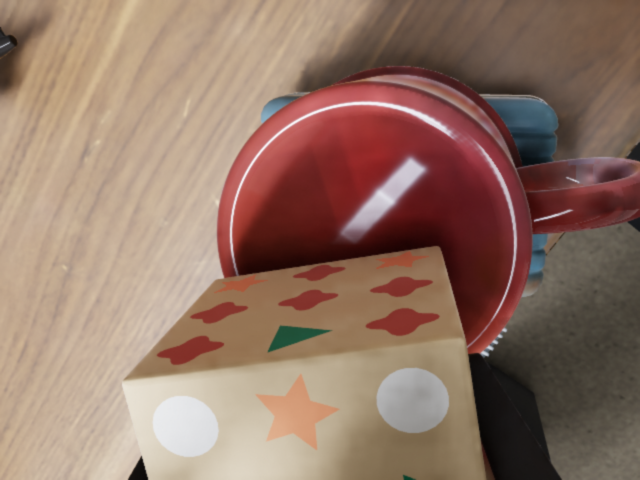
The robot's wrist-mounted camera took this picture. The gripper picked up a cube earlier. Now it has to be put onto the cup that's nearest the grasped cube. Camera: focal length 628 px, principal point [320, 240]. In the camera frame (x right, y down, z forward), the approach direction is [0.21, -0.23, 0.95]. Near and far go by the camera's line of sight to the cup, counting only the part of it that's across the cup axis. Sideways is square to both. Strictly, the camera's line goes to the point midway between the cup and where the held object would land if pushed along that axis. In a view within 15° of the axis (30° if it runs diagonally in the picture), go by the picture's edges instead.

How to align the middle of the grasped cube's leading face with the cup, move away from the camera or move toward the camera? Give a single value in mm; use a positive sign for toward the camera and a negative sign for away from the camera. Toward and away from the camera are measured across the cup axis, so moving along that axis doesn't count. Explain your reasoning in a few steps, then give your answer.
Leading end at [344, 367], cup at [365, 246]
Gap along the axis ≈ 7.4 mm
Pushed straight on, it lands at [349, 355]
Its miss has a component of 105.9 px away from the camera
Scale that way ≈ 3.61 px/mm
Offset = 105.9 / 3.61 = 29.3 mm
Final answer: 29.3

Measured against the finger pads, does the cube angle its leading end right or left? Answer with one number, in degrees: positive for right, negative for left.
0

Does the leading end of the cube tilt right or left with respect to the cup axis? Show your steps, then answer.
Leading end at [344, 367]
30 mm back along its center line: [332, 430]
If it were straight, that would be at [319, 428]
The difference has a component of 12.5 px right
At about 4.84 px/mm, that's 12.5 / 4.84 = 2.6 mm
Its back end leans asin(2.6 / 30) = 5° that way, so its leading end points left
Final answer: left

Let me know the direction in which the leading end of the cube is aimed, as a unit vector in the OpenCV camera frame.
[0.12, -0.24, 0.96]

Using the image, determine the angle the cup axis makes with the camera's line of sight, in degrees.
16°

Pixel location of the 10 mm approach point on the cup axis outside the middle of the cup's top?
[359, 256]

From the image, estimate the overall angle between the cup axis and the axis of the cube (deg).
5°

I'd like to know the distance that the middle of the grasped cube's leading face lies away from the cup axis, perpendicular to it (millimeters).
30.4 mm
